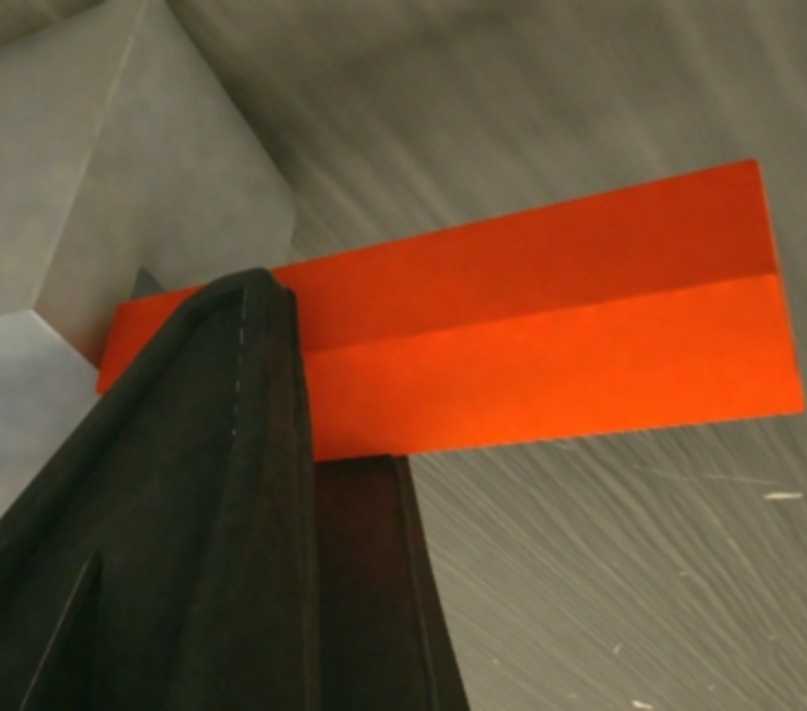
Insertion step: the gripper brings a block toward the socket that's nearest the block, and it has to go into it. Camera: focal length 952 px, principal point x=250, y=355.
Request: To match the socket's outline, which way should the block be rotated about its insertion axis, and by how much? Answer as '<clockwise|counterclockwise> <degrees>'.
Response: clockwise 4
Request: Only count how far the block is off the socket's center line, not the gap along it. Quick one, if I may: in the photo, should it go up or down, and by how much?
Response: Up, 4 mm
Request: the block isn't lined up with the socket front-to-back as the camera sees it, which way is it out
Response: forward, toward the camera
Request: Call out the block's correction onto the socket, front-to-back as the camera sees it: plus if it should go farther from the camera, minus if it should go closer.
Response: +8 mm
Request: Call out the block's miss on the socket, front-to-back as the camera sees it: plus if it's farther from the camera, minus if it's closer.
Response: -8 mm
